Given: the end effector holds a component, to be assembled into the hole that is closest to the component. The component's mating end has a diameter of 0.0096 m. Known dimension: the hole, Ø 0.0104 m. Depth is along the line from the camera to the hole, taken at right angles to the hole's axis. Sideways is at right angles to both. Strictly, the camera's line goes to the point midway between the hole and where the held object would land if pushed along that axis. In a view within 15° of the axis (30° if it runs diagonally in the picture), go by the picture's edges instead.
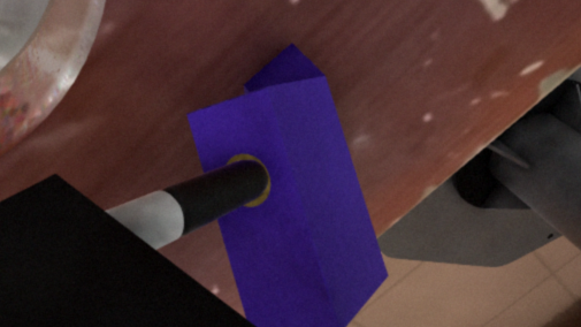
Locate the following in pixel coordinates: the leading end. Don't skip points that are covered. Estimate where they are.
(256, 175)

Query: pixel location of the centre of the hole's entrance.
(246, 180)

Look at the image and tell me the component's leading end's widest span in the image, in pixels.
36 px

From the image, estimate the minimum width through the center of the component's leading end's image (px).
27 px

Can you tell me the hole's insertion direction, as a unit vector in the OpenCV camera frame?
[0.59, -0.10, 0.80]

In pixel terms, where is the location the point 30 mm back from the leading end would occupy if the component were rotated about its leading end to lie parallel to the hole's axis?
(178, 210)

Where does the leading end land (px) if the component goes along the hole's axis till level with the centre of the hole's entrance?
(271, 169)

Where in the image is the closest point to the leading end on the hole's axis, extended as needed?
(230, 187)

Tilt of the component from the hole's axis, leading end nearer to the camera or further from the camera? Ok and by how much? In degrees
Nearer, 9°

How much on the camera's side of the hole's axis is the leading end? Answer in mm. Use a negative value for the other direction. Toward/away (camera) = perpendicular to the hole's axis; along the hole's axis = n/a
7.6

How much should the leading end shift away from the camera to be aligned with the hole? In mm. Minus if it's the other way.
7.6

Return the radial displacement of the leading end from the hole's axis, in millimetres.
7.6 mm
